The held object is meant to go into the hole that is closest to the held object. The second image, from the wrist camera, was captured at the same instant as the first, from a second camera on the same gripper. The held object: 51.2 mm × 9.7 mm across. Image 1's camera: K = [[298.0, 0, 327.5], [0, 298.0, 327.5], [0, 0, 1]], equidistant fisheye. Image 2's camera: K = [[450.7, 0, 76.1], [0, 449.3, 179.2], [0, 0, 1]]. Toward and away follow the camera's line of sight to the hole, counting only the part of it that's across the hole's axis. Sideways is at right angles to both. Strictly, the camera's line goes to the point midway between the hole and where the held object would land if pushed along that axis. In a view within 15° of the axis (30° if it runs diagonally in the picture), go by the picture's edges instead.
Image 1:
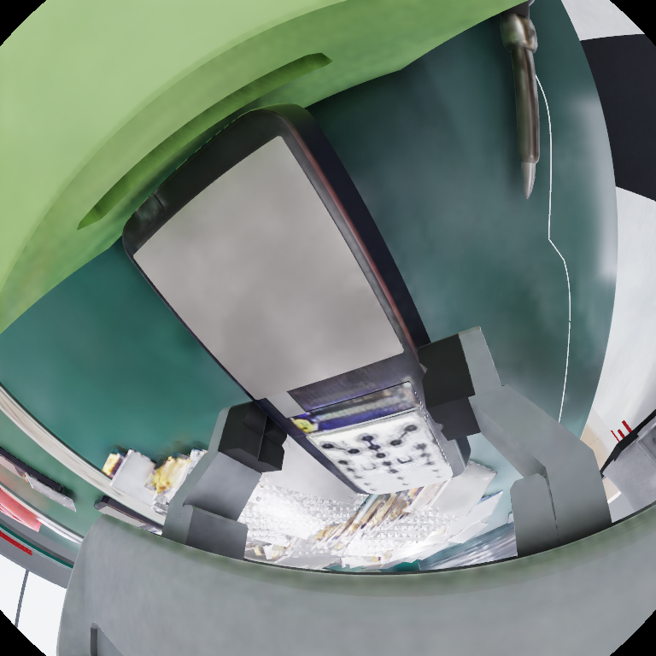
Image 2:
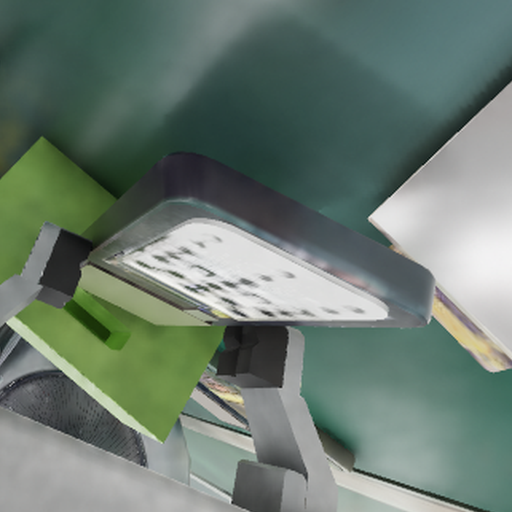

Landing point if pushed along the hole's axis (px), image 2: (105, 290)
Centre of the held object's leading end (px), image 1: (186, 164)

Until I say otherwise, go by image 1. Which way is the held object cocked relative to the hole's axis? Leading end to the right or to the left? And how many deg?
Left, 1 degree

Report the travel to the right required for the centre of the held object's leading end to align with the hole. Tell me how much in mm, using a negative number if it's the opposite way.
4

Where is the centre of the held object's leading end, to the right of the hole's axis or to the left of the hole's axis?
Left

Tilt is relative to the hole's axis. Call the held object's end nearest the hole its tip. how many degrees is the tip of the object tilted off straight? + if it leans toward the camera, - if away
-4°

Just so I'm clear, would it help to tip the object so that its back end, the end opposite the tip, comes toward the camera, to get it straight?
No
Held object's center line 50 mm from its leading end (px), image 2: (146, 280)
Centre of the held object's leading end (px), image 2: (107, 290)
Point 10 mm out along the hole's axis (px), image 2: (83, 301)

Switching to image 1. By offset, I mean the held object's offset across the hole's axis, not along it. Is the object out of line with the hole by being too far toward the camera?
No
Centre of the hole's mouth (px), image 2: (77, 302)
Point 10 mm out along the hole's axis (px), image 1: (220, 179)
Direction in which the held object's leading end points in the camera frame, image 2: [-0.18, 0.30, 0.94]

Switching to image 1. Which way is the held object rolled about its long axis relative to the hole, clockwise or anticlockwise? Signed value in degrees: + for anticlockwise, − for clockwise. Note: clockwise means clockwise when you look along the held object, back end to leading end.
14

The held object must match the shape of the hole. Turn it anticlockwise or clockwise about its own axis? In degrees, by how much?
Clockwise, 14 degrees
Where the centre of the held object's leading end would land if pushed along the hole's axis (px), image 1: (180, 156)
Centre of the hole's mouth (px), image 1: (190, 132)
